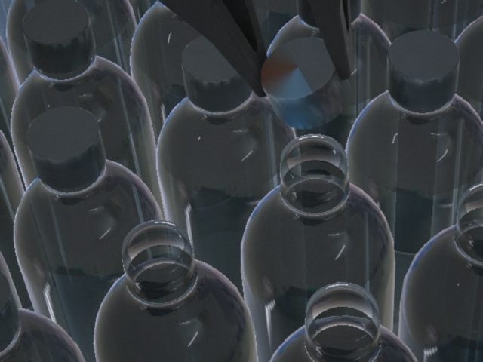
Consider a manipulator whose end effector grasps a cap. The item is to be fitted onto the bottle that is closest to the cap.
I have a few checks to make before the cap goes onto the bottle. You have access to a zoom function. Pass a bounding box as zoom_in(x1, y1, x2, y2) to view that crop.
zoom_in(210, 30, 410, 230)
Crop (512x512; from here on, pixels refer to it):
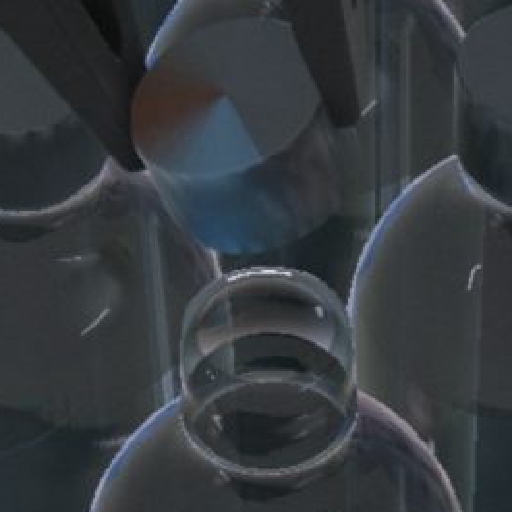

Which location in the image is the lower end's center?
[262, 172]

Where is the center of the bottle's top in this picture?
[265, 328]

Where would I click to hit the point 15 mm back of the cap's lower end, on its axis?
[230, 103]

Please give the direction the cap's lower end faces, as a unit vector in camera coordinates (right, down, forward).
[0.33, 0.57, 0.75]

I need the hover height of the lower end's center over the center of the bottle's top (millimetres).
29.9 mm

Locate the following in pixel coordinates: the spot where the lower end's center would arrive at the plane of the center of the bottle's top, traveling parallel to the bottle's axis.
[268, 315]

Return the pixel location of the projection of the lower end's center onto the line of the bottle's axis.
[259, 185]

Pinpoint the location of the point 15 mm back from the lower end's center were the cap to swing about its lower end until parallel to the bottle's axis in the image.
[259, 95]

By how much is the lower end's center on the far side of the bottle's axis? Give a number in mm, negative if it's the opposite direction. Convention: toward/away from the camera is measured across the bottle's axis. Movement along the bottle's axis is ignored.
+2.4

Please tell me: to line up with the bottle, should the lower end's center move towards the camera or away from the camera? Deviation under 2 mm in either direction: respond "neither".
Towards

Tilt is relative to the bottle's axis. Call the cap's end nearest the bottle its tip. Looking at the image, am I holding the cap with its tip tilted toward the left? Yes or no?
No

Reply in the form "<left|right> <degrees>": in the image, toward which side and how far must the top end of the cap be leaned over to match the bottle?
right 16

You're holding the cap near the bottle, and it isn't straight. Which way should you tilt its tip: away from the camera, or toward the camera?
toward

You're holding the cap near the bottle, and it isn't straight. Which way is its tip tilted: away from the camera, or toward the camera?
away
